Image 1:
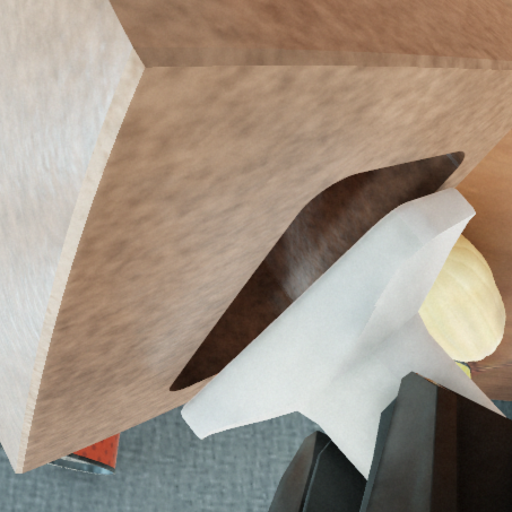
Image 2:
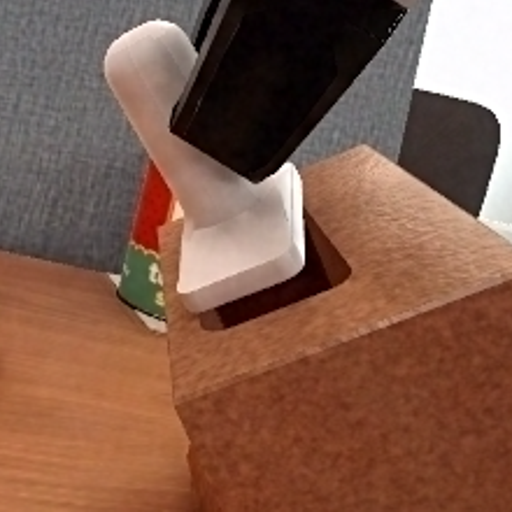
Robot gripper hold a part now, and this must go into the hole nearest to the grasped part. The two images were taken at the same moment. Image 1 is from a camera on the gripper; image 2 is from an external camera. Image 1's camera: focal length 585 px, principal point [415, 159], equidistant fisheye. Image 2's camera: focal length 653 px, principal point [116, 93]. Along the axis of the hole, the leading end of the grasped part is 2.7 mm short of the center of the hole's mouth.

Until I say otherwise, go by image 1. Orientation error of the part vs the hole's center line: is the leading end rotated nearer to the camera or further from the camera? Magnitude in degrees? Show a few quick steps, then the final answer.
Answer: If it were straight, the part would be seen about 78° from end-on
It's seen about 84° from end-on
Its back end leans 84 - 78 = 6° further from the camera, so its leading end points nearer to the camera
=> 6° nearer

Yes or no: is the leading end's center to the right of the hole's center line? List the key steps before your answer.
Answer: Leading end at [311, 304], hole at [305, 285]
Gap along the axis ≈ 2.7 mm
Pushed straight in, it lands at [300, 289]
Its miss has a component of 5.4 px to the left
Scale that way ≈ 7.07 px/mm
Offset = 5.4 / 7.07 = 0.8 mm
=> No

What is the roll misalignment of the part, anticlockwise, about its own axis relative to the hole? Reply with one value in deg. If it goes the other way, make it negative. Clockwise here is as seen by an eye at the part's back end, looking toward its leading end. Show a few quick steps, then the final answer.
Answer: Across its leading end, its midline runs from [220, 388] to [433, 190]
Matched to the hole, that would run from [243, 373] to [413, 199]
So it's rolled about 14° clockwise
=> -14

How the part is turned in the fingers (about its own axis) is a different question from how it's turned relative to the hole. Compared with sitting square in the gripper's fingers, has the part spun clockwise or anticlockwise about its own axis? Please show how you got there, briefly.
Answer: Across its leading end, its midline runs from [220, 388] to [433, 190]
Square in the fingers, that would run from [246, 371] to [410, 200]
So it's rolled about 16° clockwise
=> Clockwise
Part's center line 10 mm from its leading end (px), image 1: [357, 360]
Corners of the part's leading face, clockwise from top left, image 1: [168, 418], [396, 201], [459, 181], [263, 361]
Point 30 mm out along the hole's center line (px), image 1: [435, 460]
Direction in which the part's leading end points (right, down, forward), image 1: [-0.65, -0.74, 0.19]
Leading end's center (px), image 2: [251, 239]
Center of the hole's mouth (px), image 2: [254, 251]
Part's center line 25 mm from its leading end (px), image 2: [196, 144]
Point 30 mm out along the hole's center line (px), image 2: [203, 130]
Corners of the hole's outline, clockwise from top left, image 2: [182, 232], [290, 189], [359, 278], [202, 338]
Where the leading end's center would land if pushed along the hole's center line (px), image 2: [255, 249]
